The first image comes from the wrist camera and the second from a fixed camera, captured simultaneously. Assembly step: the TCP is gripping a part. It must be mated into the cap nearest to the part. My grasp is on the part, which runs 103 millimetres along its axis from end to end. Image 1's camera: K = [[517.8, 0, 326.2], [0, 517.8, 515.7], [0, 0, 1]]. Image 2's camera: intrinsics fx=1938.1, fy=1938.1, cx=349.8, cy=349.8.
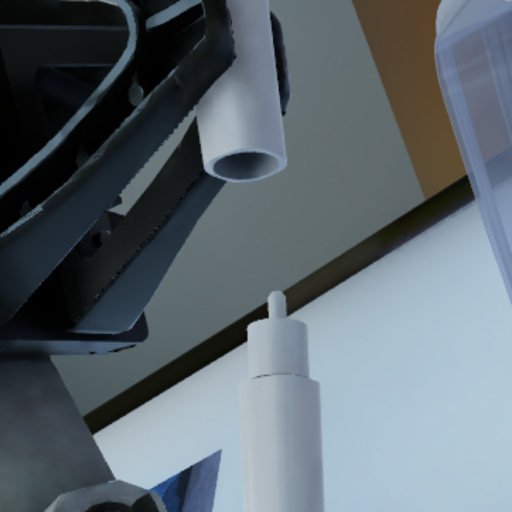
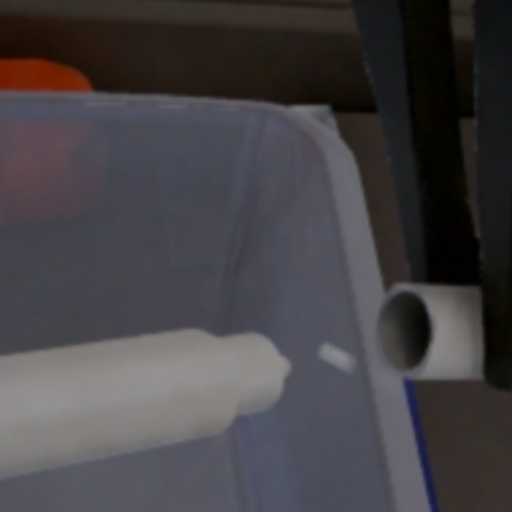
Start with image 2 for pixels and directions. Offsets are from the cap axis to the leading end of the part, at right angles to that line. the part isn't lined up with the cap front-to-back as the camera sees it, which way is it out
forward, toward the camera

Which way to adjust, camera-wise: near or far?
Far.

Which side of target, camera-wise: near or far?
Near.

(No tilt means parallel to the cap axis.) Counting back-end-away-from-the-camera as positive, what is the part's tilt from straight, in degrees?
-12 degrees

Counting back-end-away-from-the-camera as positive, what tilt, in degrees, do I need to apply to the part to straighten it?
12 degrees

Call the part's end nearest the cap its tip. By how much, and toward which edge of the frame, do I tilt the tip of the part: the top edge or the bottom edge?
7° toward the bottom edge

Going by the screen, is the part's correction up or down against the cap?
The correction is up on the screen.

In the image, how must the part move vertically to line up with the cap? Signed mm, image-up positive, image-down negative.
+5.0 mm
